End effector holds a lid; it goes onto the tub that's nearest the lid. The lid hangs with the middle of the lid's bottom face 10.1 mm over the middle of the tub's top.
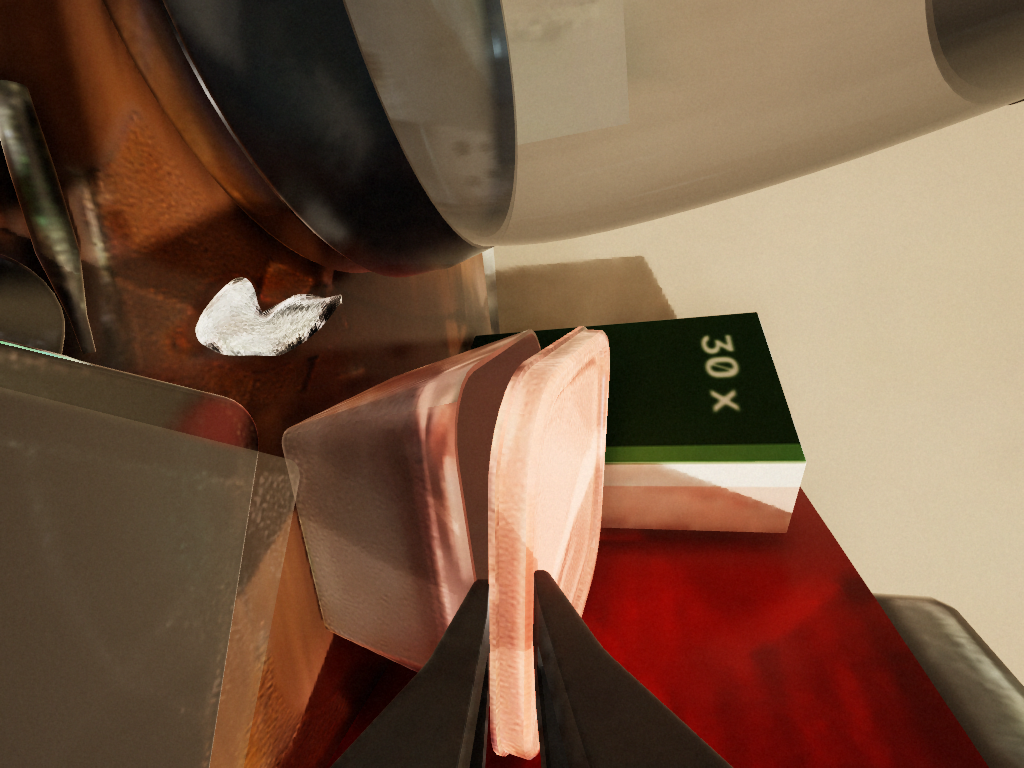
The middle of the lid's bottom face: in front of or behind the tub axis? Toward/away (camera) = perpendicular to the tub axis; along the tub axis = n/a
In front
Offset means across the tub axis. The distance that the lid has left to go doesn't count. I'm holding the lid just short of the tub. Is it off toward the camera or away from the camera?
It's off toward the camera.
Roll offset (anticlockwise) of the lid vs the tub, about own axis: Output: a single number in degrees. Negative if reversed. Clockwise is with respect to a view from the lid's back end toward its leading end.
0
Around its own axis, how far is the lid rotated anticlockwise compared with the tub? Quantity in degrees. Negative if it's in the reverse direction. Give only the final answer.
0
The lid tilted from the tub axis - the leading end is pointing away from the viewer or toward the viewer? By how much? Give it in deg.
1° away
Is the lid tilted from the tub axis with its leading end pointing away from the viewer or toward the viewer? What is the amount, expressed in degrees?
1° away
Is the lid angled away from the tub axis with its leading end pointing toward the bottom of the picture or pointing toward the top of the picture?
Up
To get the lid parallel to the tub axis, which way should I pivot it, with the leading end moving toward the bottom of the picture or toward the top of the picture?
Down
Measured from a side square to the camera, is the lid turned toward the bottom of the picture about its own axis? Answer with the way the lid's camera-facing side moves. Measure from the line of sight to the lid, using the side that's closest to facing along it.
Yes
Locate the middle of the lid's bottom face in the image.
[552, 503]
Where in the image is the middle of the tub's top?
[523, 487]
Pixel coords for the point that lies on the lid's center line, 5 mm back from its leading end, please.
[567, 506]
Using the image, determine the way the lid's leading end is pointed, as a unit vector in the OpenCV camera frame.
[-0.94, -0.09, 0.32]
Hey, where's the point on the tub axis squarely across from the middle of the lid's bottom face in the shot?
[553, 488]
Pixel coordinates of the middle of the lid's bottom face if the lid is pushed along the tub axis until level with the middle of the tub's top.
[521, 503]
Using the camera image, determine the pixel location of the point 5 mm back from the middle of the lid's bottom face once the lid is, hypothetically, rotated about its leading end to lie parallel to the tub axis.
[567, 503]
